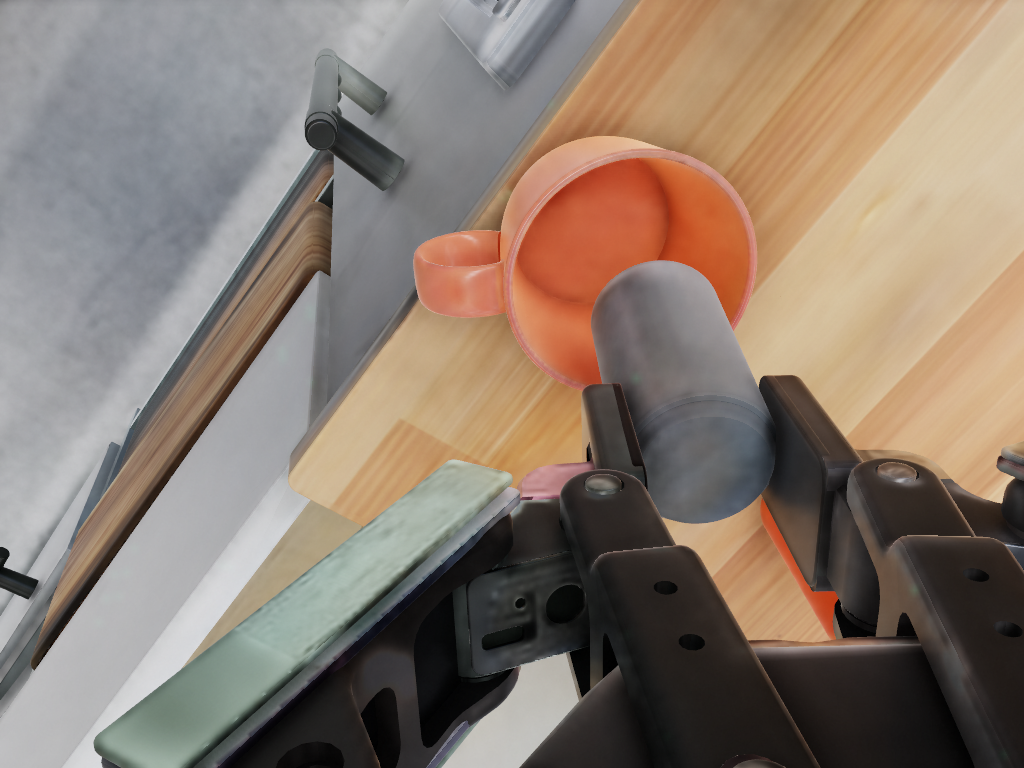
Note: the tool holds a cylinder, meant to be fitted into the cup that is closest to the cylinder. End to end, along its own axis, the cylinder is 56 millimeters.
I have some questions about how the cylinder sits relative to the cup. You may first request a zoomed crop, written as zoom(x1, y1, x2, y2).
zoom(410, 50, 950, 590)
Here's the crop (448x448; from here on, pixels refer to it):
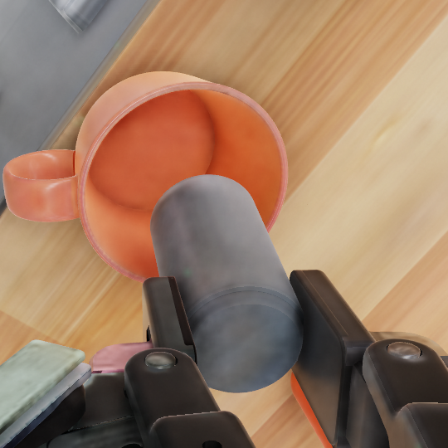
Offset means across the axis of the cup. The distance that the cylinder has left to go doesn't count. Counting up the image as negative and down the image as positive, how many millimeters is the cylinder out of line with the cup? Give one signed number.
+6.1 mm
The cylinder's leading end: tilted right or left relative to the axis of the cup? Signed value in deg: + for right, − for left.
8.4
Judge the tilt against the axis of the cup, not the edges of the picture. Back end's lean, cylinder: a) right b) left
b
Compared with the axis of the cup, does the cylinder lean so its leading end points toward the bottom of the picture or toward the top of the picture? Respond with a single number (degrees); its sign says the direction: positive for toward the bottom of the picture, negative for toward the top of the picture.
-5.1
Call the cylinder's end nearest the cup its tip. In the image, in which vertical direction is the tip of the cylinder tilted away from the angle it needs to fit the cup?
Up
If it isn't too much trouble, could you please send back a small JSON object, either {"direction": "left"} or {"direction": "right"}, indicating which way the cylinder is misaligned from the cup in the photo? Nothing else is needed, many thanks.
{"direction": "right"}
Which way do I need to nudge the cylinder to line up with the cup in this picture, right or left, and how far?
Left, 3.0 mm
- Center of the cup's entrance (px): (185,191)
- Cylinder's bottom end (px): (203,222)
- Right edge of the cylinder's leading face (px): (256,222)
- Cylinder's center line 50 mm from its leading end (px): (239,335)
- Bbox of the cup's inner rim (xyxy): [85, 90, 281, 281]
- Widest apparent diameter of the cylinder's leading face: 108 px
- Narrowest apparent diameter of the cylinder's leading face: 92 px
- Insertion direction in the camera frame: [-0.17, -0.45, 0.88]
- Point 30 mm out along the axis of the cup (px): (221,236)
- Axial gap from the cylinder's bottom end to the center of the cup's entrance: 0.74 cm
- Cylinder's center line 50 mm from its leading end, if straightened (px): (276,316)
